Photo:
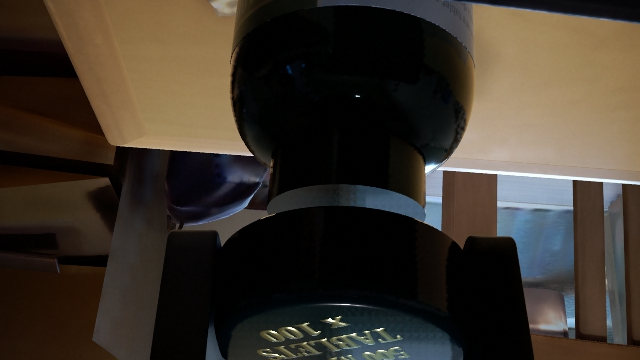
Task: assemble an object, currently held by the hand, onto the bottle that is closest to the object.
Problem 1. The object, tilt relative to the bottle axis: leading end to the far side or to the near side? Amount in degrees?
10° to the far side
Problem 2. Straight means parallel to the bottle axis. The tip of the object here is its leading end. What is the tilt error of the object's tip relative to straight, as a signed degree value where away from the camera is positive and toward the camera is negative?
+10°
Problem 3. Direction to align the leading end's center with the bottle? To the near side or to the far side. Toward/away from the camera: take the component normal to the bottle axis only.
far side
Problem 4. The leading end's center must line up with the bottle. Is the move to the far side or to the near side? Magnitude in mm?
17.2 mm to the far side
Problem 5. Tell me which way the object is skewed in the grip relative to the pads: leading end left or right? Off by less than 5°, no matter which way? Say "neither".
neither
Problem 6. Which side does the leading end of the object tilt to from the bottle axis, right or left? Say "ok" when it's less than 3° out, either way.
ok
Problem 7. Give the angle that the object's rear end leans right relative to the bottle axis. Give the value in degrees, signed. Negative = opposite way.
0
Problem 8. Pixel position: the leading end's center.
(342, 268)
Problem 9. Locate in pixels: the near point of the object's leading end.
(344, 203)
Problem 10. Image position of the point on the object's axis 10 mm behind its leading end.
(340, 327)
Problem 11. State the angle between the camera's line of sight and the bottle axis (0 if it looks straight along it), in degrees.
69
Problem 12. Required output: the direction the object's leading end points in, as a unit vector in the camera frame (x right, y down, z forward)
[0.05, -0.83, 0.55]
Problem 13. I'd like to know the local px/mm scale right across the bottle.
5.2
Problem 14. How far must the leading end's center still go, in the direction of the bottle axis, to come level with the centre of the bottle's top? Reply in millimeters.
15.6 mm
